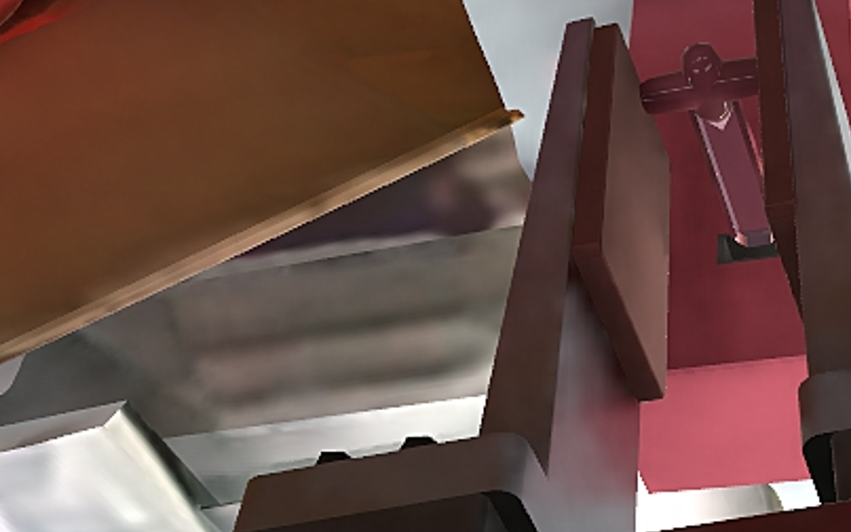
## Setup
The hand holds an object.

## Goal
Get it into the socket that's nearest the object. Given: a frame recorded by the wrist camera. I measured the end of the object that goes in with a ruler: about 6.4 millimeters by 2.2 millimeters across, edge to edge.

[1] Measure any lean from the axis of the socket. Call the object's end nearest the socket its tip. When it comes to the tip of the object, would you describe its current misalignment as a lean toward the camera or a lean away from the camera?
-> Toward
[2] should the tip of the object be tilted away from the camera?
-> yes
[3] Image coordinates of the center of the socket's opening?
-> (755, 244)
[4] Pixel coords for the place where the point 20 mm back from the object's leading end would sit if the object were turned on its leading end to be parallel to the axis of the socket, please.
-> (725, 135)
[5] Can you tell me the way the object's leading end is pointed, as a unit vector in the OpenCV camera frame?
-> [0.31, 0.80, 0.52]
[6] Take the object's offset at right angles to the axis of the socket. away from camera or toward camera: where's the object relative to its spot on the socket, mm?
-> toward camera, 1.8 mm
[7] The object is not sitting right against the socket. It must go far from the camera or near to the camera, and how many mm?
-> Far from the camera, by 1.8 mm.
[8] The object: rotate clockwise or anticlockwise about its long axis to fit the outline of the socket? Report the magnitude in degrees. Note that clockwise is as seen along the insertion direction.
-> Clockwise, 1°
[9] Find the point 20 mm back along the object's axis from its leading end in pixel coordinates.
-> (719, 120)
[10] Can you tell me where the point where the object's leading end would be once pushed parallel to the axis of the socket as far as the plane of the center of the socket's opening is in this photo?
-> (763, 252)
